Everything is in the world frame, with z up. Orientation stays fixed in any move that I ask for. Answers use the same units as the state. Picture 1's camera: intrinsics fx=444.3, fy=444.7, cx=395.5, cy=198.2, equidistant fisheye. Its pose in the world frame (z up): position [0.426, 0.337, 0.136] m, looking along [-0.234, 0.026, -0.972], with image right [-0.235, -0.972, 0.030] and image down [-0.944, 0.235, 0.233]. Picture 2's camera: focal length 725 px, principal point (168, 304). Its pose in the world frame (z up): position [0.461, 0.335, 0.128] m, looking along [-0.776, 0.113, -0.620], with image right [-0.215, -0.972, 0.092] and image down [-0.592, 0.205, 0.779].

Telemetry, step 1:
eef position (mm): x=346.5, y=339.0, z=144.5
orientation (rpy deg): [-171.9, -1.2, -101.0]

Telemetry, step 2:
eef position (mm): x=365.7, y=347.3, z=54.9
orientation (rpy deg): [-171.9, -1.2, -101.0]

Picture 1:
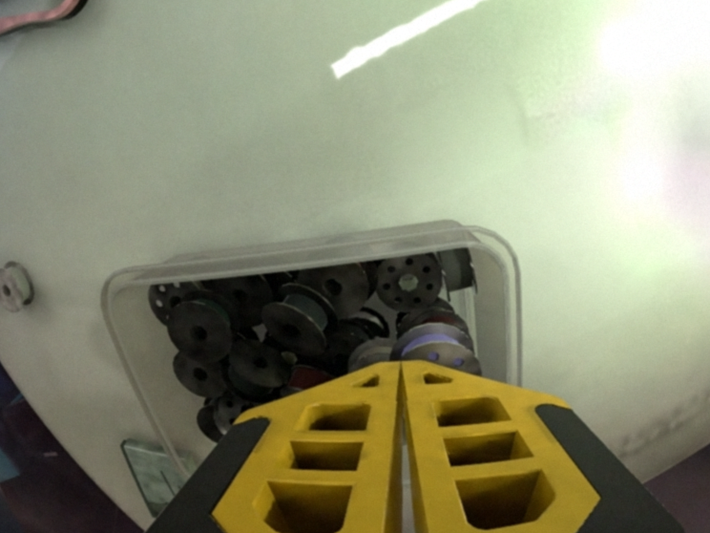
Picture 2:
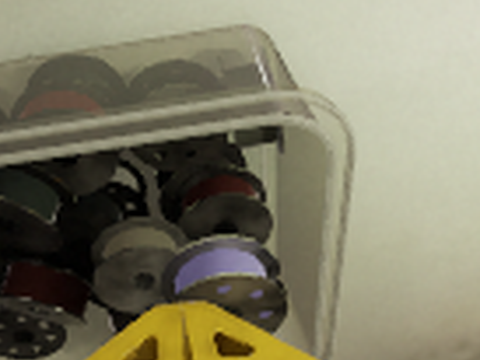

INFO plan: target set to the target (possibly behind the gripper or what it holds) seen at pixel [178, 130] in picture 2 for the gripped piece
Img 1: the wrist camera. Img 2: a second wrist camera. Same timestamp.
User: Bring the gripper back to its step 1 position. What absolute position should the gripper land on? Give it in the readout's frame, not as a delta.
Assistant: x=346.5, y=339.0, z=144.5

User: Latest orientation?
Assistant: [-171.9, -1.2, -101.0]

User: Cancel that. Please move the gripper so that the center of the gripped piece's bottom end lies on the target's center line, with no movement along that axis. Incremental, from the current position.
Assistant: x=6.6, y=2.5, z=0.0
